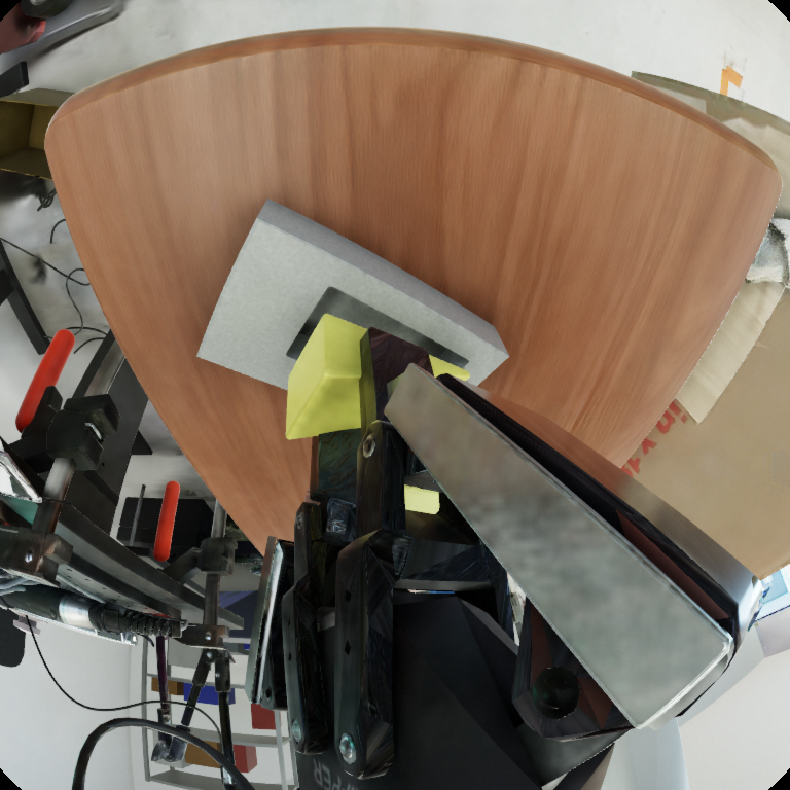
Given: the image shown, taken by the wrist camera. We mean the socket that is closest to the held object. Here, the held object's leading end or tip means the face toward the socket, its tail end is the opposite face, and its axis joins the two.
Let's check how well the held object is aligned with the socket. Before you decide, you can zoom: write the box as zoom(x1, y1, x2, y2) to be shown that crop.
zoom(190, 200, 510, 520)
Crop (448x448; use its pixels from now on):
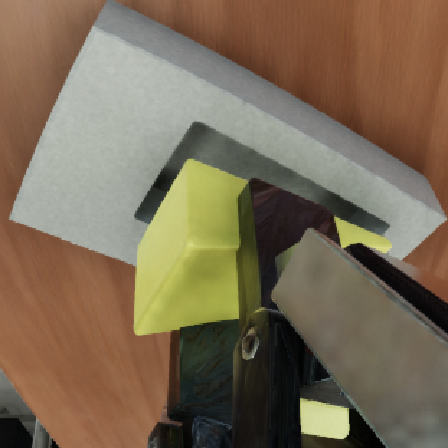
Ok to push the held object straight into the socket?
No. Twist the held object 3.3 degrees clockwise, as seen from its tail end. Then slide it straight in.
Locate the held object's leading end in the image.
[269, 240]
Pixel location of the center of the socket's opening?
[268, 219]
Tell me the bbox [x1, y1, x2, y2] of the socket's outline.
[132, 119, 394, 292]
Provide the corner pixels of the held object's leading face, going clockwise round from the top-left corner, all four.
[187, 155], [393, 236], [329, 301], [136, 245]
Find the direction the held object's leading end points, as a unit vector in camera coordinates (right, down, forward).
[-0.16, -0.75, 0.65]
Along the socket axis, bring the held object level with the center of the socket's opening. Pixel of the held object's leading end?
[266, 217]
